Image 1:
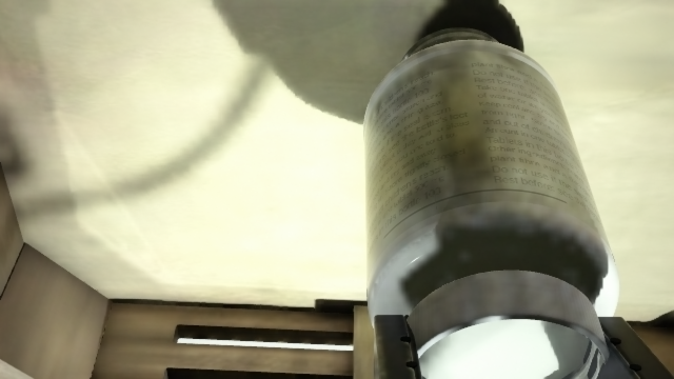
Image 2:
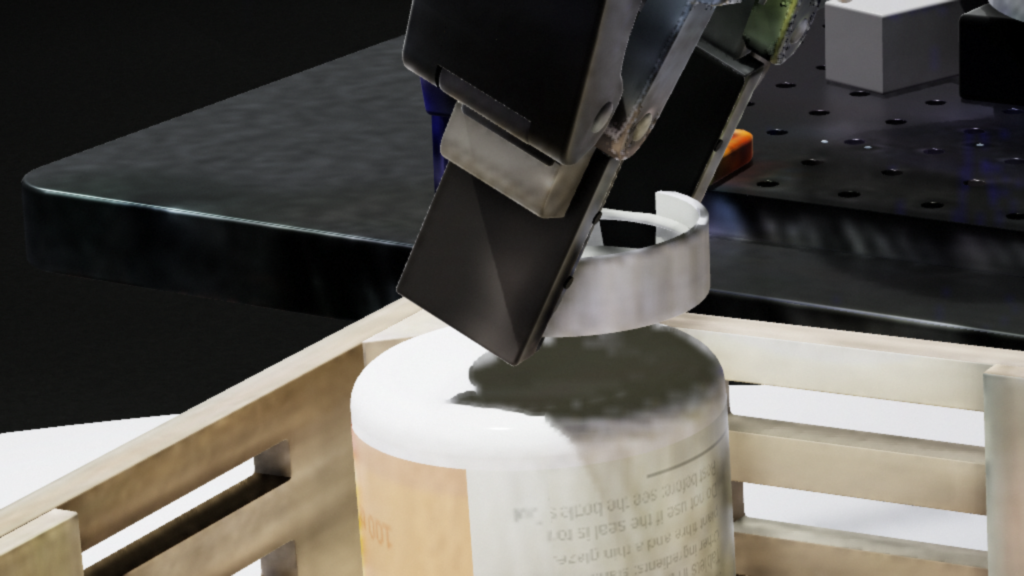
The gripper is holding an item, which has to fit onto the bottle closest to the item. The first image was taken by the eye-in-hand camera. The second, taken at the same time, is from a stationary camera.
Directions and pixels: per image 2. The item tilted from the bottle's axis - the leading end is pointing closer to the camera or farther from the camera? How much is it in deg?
0 degrees
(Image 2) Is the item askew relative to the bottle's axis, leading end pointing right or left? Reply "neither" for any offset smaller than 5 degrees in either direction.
neither
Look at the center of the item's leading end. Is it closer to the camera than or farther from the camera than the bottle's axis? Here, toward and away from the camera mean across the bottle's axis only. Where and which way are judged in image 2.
closer
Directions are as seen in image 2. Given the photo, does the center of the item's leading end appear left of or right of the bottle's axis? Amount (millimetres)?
right, 6.4 mm
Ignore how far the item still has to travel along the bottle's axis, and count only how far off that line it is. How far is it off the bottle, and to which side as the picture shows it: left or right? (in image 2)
6.4 mm to the right
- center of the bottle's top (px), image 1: (494, 316)
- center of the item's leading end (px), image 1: (498, 334)
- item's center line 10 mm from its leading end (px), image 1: (505, 375)
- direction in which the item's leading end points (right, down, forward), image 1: [0.02, -0.66, 0.75]
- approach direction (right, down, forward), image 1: [0.02, -0.66, 0.75]
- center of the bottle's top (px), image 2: (535, 361)
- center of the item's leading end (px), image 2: (575, 296)
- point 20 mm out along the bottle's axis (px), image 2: (527, 231)
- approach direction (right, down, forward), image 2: [0.06, 0.95, 0.29]
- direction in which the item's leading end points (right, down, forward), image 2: [0.07, 0.95, 0.29]
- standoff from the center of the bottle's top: 10.3 mm
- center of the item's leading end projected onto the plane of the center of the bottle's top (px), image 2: (579, 363)
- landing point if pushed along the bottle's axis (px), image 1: (492, 296)
